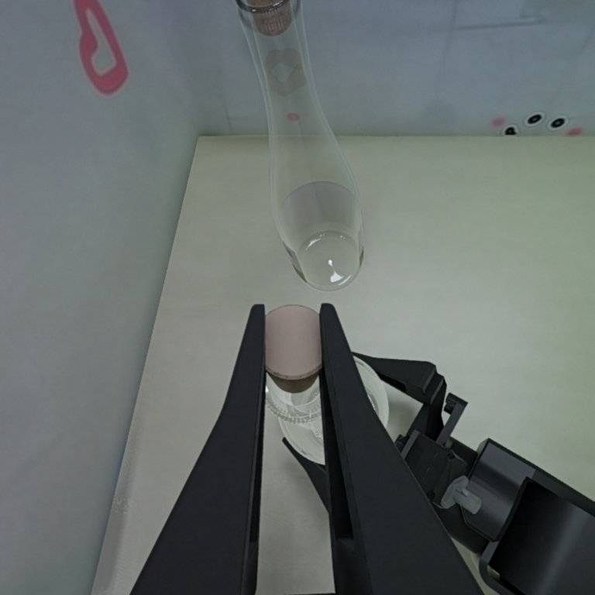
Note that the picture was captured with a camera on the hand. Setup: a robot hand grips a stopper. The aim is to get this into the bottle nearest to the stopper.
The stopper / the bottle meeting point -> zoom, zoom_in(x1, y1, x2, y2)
zoom_in(250, 300, 390, 440)
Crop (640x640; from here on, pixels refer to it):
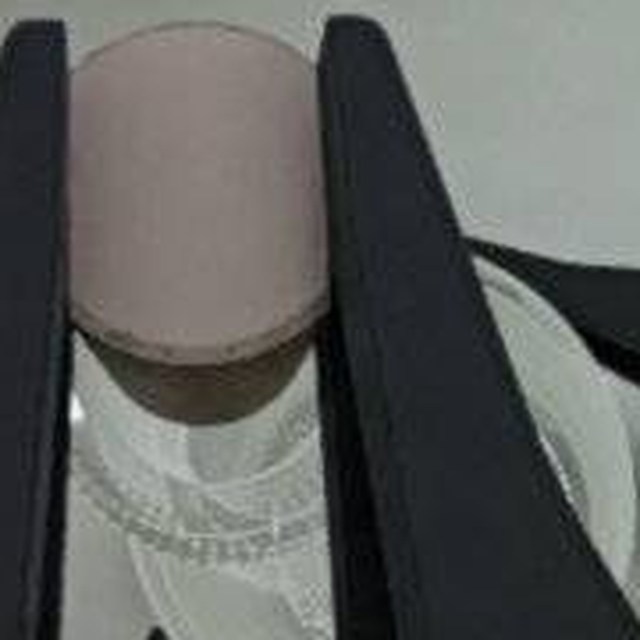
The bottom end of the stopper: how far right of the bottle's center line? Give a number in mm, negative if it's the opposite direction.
-0.1
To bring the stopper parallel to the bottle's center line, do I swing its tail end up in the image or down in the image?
down
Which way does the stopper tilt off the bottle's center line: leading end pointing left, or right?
left
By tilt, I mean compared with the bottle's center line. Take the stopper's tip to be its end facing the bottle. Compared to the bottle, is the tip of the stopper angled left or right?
Left.
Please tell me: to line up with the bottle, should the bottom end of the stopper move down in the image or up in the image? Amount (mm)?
1.9 mm down
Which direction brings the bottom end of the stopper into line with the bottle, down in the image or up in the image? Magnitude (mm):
1.9 mm down
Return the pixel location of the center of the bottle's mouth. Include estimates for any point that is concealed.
(208, 350)
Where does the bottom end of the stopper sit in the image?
(203, 322)
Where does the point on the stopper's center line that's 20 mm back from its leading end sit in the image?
(198, 245)
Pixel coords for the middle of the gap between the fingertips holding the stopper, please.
(193, 53)
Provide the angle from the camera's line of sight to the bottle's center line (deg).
12
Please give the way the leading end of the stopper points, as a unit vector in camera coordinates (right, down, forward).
[0.01, 0.42, 0.91]
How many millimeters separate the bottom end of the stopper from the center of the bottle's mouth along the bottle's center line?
Unclear from nearly end-on: probably 0 to 9 mm. A side view would settle it.
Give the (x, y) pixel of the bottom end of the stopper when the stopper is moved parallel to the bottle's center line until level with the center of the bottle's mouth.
(207, 326)
